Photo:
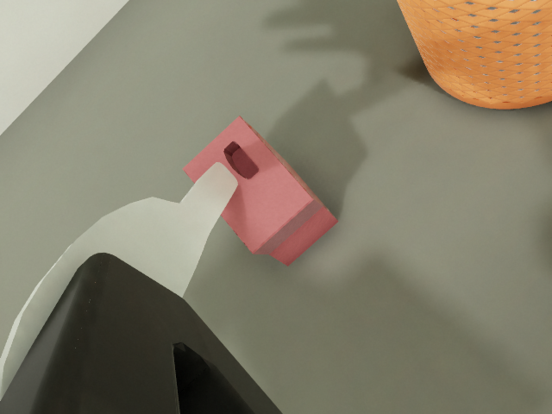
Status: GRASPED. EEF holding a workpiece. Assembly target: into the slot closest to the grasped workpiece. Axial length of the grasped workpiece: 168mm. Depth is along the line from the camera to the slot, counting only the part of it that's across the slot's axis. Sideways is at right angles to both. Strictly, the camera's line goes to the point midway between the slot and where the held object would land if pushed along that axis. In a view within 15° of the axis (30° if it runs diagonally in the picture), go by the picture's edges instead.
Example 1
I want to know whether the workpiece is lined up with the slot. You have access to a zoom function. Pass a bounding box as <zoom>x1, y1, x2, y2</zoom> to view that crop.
<zoom>180, 110, 320, 250</zoom>
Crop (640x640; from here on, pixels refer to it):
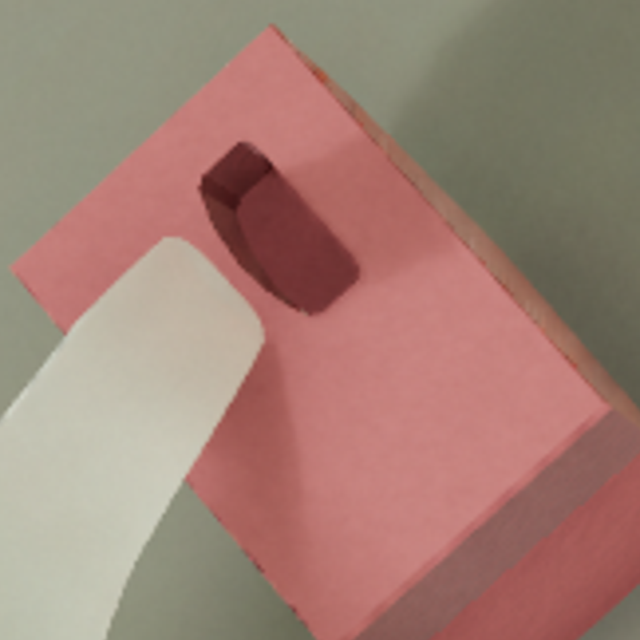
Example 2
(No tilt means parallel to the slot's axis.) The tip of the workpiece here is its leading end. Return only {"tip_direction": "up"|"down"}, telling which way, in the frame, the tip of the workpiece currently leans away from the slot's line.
{"tip_direction": "up"}
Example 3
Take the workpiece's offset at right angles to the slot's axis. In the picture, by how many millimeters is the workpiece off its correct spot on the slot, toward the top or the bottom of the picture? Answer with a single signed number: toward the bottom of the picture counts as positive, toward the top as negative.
+6 mm
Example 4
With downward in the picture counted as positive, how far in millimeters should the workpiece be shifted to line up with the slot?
-6 mm
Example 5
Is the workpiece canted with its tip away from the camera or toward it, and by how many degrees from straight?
Tip away from the camera, 19°
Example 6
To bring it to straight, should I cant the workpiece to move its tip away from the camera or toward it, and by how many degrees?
Tip toward the camera, 19°
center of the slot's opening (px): [272, 233]
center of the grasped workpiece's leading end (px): [214, 287]
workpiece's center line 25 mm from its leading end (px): [185, 326]
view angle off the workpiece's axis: 8°
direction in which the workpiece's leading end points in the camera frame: [-0.01, -0.18, 0.98]
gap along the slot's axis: 6 mm
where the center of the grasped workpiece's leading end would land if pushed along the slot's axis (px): [236, 298]
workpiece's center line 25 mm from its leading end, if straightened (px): [108, 232]
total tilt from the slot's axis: 20°
